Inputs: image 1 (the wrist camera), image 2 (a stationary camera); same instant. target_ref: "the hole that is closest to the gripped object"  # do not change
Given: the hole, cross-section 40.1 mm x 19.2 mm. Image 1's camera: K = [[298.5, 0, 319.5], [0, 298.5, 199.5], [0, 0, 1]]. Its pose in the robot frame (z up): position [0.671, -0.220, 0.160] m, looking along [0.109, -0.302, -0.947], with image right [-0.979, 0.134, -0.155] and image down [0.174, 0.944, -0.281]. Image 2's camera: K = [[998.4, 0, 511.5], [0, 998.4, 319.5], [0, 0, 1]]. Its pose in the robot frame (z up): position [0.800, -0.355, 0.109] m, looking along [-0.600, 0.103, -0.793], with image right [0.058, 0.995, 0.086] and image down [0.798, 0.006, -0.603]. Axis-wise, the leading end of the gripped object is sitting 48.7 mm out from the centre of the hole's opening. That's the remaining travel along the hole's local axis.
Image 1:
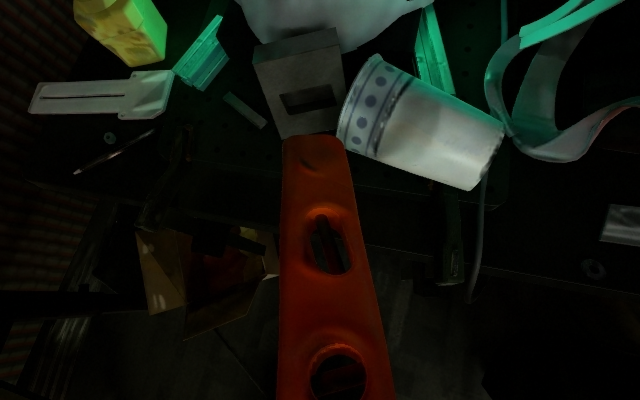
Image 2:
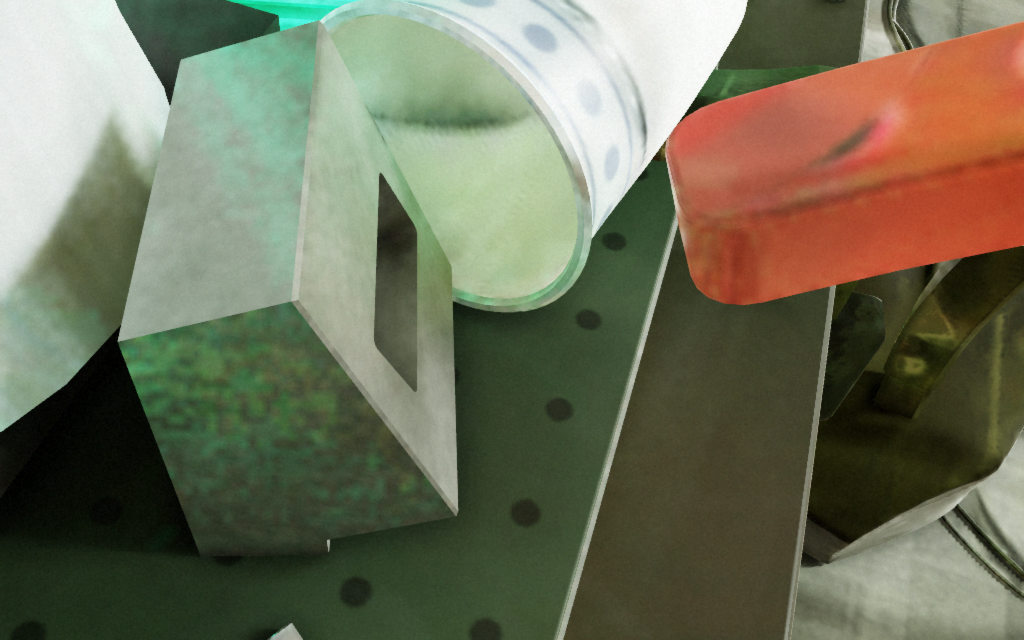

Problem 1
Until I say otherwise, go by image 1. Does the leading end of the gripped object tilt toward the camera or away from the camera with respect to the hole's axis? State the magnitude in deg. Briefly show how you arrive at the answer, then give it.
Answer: Leading end at (313, 144)
50 mm back along its center line: (319, 206)
If it were straight, that would be at (318, 206)
The difference has a component of 0.2 px toward the camera
At about 1.13 px/mm, that's 0.2 / 1.13 = 0.2 mm
Its tail end leans asin(0.2 / 50) = 0° that way
So: 0°
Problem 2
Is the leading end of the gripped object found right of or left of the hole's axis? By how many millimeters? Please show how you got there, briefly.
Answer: Leading end at (313, 144), hole at (308, 100)
Gap along the axis ≈ 48.7 mm
Pushed straight in, it lands at (309, 100)
Its miss has a component of 0.9 px right
Scale that way ≈ 1.36 px/mm
Offset = 0.9 / 1.36 = 0.7 mm
So: Right, 0.7 mm
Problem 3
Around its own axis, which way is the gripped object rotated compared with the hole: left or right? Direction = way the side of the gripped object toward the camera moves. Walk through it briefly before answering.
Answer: Across its leading end, its midline runs from (292, 144) to (333, 143)
Matched to the hole, that would run from (293, 148) to (333, 140)
So it's rolled about 13° right
So: Right
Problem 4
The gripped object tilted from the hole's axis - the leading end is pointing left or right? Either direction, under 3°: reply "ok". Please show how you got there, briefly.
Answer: Leading end at (313, 144)
50 mm back along its center line: (319, 206)
If it were straight, that would be at (318, 206)
The difference has a component of 0.8 px right
At about 1.88 px/mm, that's 0.8 / 1.88 = 0.4 mm
Its tail end leans asin(0.4 / 50) = 0° that way
So: ok
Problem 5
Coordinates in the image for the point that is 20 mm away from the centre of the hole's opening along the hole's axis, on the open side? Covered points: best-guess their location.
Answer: (309, 116)
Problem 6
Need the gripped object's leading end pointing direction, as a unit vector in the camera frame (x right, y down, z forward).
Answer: [-0.08, -0.78, 0.62]
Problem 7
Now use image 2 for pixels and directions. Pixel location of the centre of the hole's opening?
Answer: (397, 280)
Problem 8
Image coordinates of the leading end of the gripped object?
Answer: (675, 213)
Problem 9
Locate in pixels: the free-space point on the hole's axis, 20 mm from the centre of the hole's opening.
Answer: (508, 254)
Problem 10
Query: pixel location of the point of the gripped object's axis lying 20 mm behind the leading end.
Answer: (798, 184)
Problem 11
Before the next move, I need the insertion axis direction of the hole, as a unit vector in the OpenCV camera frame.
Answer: [-0.96, 0.21, 0.19]
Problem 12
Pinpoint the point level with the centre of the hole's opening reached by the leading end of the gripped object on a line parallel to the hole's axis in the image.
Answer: (398, 278)
